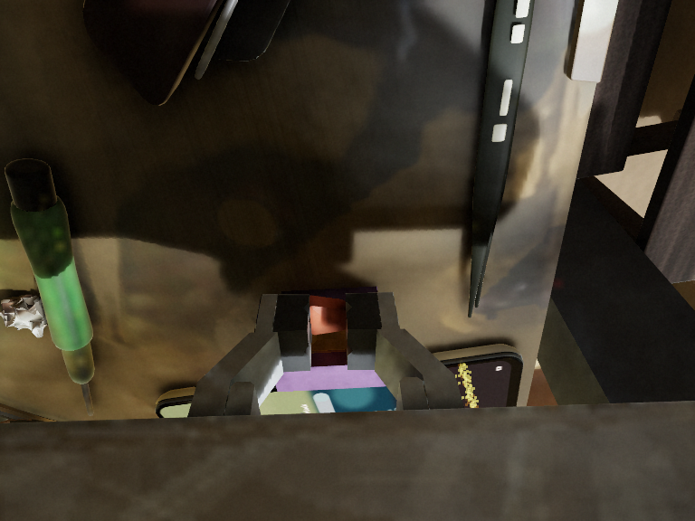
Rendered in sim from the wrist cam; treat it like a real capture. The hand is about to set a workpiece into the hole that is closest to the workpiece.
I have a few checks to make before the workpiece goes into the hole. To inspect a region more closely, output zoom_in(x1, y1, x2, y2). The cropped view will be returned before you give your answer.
zoom_in(290, 260, 400, 370)
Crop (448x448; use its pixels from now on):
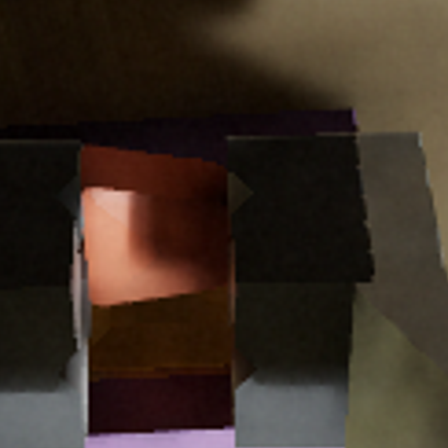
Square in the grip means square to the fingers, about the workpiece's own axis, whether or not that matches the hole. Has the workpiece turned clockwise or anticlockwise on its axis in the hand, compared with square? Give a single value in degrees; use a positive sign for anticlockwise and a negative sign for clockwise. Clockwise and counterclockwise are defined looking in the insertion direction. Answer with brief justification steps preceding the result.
Across its leading end, its midline runs from (83, 288) to (235, 264)
Square in the fingers, that would run from (83, 281) to (235, 271)
So it's rolled about 6° anticlockwise
Final answer: 6
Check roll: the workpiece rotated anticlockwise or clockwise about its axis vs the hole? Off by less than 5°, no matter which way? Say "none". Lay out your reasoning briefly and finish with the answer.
Across its leading end, its midline runs from (83, 288) to (235, 264)
Matched to the hole, that would run from (83, 281) to (235, 271)
So it's rolled about 7° anticlockwise
Final answer: anticlockwise
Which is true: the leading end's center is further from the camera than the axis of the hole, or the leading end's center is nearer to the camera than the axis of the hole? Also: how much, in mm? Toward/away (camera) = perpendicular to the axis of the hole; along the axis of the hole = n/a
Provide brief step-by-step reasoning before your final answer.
Leading end at (159, 276), hole at (185, 310)
Gap along the axis ≈ 2.3 mm
Pushed straight in, it lands at (161, 294)
Its miss has a component of 18.8 px further from the camera
Scale that way ≈ 9.69 px/mm
Offset = 18.8 / 9.69 = 1.9 mm
Final answer: 1.9 mm further
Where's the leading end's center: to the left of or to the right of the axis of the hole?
left
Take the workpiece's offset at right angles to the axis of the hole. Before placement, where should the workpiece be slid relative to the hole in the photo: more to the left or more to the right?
It should be slid more to the right.
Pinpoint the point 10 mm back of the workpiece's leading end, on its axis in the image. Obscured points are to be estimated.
(148, 192)
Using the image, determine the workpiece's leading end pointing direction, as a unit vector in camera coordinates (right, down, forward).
[0.06, 0.75, 0.65]
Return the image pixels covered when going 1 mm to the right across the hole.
12.4
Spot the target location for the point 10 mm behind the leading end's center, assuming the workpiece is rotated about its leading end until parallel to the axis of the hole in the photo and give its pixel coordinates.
(149, 193)
